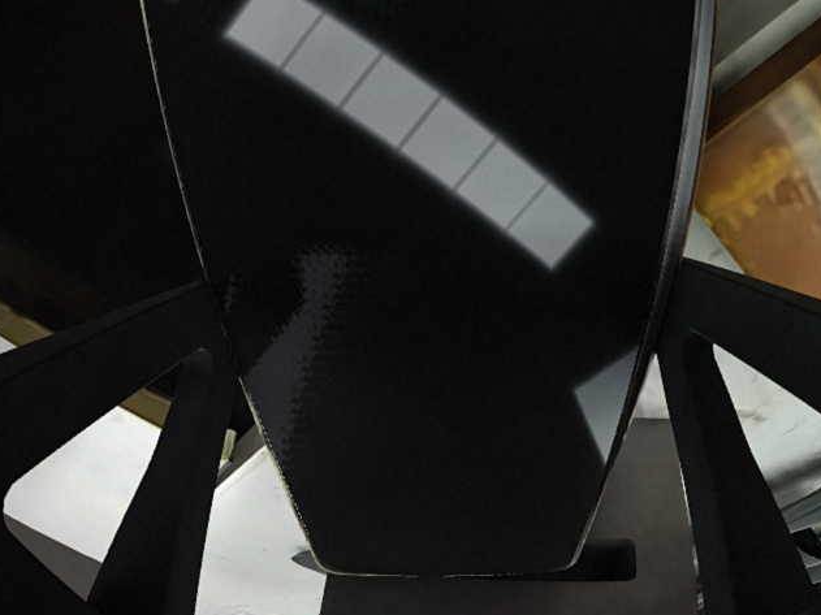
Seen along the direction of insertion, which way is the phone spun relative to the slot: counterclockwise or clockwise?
It's spun counterclockwise.

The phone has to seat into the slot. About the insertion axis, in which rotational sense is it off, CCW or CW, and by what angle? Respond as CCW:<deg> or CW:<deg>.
CCW:5

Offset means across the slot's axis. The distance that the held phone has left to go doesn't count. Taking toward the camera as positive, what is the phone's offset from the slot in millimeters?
4.4 mm

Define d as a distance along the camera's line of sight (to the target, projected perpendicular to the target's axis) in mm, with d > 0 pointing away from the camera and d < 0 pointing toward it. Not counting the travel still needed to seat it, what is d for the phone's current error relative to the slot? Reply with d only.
-4.4

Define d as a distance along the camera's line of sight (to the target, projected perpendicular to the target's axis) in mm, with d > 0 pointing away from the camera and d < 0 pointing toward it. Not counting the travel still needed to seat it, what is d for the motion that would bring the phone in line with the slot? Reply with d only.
4.4

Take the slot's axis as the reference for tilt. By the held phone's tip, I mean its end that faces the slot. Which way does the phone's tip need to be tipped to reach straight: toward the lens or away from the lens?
Away from the lens, by 9°.

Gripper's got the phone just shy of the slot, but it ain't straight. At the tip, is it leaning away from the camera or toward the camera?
Toward

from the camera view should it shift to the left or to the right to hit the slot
to the right

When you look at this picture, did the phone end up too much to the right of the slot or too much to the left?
left

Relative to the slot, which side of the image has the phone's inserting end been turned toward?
Right

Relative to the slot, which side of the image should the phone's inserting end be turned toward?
Left
